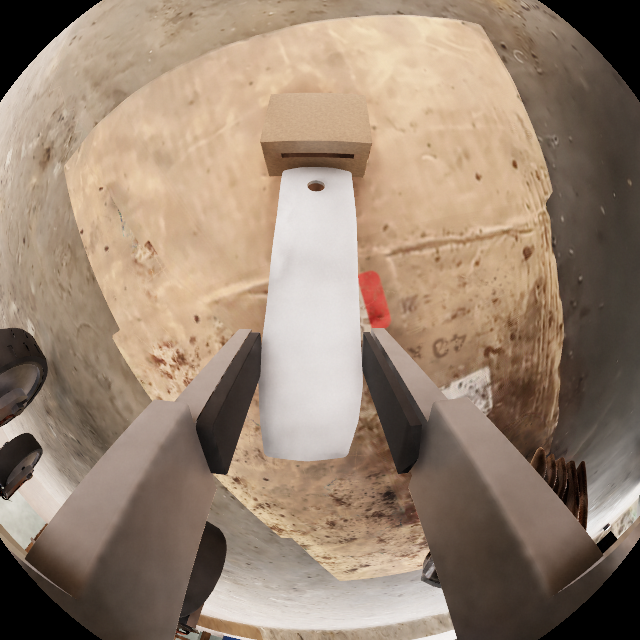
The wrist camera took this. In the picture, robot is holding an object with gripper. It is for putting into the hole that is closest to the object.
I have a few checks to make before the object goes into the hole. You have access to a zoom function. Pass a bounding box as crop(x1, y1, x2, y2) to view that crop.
crop(120, 70, 500, 450)
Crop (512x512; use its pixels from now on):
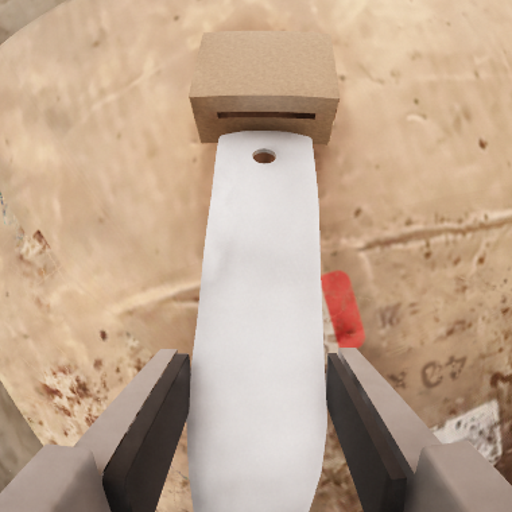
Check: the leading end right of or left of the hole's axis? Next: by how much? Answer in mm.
Right, 0.4 mm
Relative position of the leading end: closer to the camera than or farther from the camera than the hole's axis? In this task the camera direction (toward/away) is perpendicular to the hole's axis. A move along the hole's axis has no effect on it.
Farther
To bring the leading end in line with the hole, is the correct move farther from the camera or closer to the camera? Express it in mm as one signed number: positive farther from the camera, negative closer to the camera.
-6.8
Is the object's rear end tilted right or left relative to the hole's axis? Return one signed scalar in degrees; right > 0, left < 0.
-1
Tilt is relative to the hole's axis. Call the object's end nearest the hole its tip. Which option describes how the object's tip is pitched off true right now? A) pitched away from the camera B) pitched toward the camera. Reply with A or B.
A
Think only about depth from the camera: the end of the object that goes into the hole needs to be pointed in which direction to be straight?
Toward the camera
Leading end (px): x=266, y=132
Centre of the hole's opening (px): x=266, y=114
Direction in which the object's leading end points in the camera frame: [0.02, -0.93, 0.37]
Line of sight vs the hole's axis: 46°
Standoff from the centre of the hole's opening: 2.9 mm
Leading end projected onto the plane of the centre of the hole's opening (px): x=267, y=126
